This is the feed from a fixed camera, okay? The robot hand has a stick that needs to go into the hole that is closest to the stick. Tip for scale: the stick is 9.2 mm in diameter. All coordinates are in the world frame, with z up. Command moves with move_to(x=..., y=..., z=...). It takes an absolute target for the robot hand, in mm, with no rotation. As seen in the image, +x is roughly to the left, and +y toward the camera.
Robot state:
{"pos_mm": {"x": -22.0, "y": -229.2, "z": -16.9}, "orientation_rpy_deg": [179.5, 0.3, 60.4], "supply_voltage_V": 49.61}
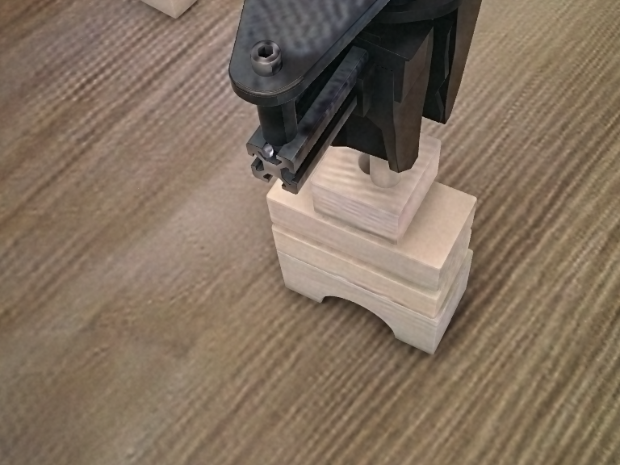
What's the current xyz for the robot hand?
{"x": -22.0, "y": -229.2, "z": -16.9}
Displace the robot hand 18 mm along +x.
move_to(x=-4.0, y=-229.2, z=-16.9)
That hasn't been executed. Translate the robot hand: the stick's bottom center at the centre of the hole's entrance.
move_to(x=-19.2, y=-234.7, z=-17.2)
